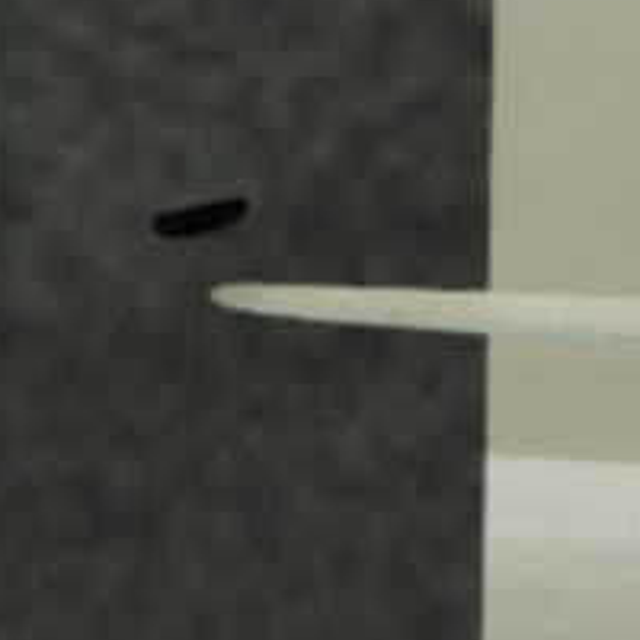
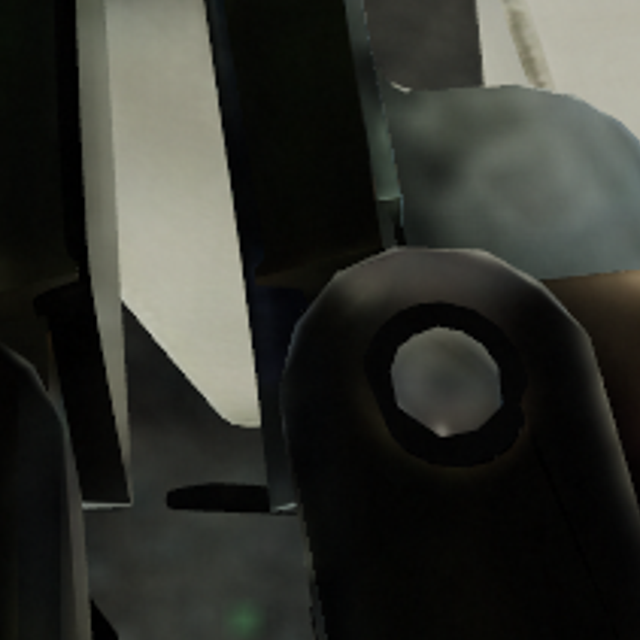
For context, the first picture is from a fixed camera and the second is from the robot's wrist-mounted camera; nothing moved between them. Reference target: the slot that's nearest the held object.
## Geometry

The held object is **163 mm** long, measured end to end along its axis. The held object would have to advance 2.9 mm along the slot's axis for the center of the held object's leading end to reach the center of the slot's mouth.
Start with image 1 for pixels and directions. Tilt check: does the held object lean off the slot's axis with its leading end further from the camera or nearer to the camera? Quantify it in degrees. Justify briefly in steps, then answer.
If it were straight, the held object would be seen about 49° from end-on
It's seen about 60° from end-on
Its tail end leans 60 - 49 = 11° further from the camera, so its leading end points nearer to the camera
Answer: Nearer, 11°

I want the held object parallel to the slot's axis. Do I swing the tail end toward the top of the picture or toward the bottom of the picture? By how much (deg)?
Down, 4°
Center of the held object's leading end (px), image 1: [212, 291]
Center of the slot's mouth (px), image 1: [200, 220]
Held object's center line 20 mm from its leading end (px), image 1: [428, 318]
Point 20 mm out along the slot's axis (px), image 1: [387, 258]
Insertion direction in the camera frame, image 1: [-0.72, -0.15, 0.67]
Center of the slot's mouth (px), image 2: [233, 498]
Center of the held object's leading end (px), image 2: [256, 424]
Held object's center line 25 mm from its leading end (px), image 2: [233, 290]
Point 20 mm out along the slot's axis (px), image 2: [265, 394]
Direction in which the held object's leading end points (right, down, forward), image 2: [0.08, 0.63, 0.77]
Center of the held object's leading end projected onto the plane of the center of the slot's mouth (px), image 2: [251, 438]
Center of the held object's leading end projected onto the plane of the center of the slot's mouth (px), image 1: [185, 285]

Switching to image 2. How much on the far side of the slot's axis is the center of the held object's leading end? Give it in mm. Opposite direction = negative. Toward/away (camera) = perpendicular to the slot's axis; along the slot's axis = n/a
5.4

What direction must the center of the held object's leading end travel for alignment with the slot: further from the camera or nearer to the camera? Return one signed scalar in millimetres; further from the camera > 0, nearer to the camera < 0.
-5.4
